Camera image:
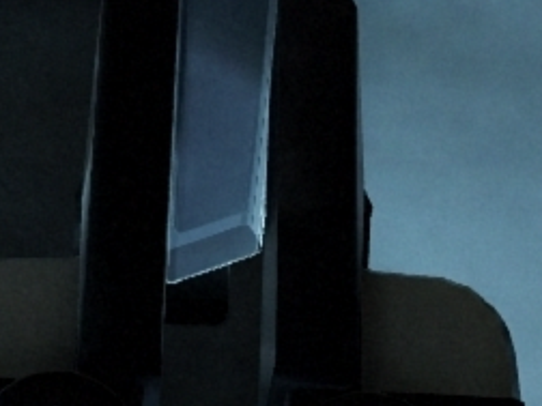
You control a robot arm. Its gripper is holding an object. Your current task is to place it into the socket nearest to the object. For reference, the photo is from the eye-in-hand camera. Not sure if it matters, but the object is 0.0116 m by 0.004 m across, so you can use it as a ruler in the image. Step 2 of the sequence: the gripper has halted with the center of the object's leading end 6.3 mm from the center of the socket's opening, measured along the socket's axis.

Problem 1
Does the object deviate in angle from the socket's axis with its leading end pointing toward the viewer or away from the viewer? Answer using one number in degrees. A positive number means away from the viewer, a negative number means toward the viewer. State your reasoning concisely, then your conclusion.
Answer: If it were straight, the object would be seen about 34° from end-on
It's seen about 35° from end-on
Its back end leans 35 - 34 = 1° away from the viewer, so its leading end points toward the viewer
=> -1
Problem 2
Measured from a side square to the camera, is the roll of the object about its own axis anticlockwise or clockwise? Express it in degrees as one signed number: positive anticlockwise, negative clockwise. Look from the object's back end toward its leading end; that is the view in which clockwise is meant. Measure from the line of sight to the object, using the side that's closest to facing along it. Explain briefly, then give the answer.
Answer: Across its leading end, its midline runs from (159, 274) to (255, 241)
Square to the camera, that would run from (155, 253) to (260, 262)
So it's rolled about 28° anticlockwise
=> 28
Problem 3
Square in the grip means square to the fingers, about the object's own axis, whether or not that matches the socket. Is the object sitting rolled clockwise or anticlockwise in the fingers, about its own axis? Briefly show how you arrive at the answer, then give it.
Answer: Across its leading end, its midline runs from (159, 274) to (255, 241)
Square in the fingers, that would run from (155, 255) to (260, 260)
So it's rolled about 26° anticlockwise
=> Anticlockwise
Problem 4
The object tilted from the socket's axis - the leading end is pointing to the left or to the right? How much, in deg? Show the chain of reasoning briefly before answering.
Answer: Leading end at (207, 257)
30 mm back along its center line: (221, 75)
If it were straight, that would be at (195, 82)
The difference has a component of 27.1 px to the right
At about 10.52 px/mm, that's 27.1 / 10.52 = 2.6 mm
Its back end leans asin(2.6 / 30) = 5° that way, so its leading end points to the left
=> Left, 5°
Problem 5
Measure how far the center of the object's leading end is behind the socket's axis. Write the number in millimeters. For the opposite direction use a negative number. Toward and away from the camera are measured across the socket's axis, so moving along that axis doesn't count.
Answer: -1.0
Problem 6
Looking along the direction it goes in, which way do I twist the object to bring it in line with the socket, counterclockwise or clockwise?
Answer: Twist it 27° clockwise.
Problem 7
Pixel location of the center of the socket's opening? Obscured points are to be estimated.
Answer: (153, 287)
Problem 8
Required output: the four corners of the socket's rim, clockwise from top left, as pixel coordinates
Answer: (82, 250), (230, 253), (227, 325), (73, 322)
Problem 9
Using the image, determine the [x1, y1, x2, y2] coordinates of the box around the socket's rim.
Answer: [73, 250, 230, 325]
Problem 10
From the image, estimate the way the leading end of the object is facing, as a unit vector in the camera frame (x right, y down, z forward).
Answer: [-0.03, 0.65, 0.76]
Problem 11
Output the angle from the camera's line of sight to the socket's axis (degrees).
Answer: 33°
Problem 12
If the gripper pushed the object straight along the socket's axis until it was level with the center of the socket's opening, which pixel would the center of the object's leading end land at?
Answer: (210, 288)
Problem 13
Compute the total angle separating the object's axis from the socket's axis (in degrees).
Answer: 5°
